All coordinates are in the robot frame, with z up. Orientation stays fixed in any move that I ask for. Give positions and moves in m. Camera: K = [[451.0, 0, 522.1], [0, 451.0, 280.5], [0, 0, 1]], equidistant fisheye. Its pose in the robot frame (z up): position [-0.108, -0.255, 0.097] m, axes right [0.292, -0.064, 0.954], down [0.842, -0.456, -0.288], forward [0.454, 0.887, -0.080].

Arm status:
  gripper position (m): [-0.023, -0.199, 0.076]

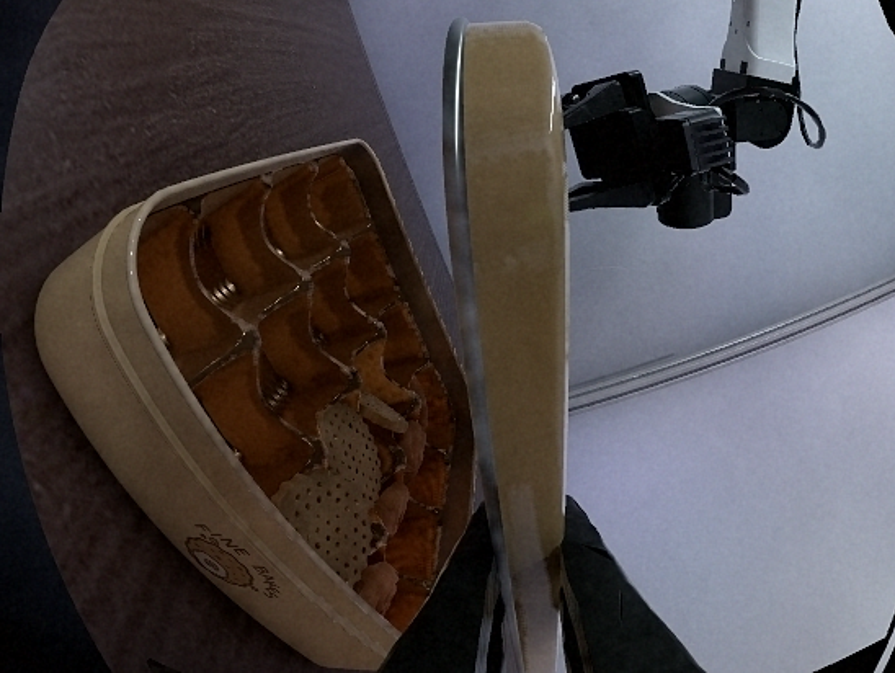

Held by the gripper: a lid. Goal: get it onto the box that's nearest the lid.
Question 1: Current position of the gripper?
[-0.023, -0.199, 0.076]

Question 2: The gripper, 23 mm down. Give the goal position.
[-0.023, -0.199, 0.053]
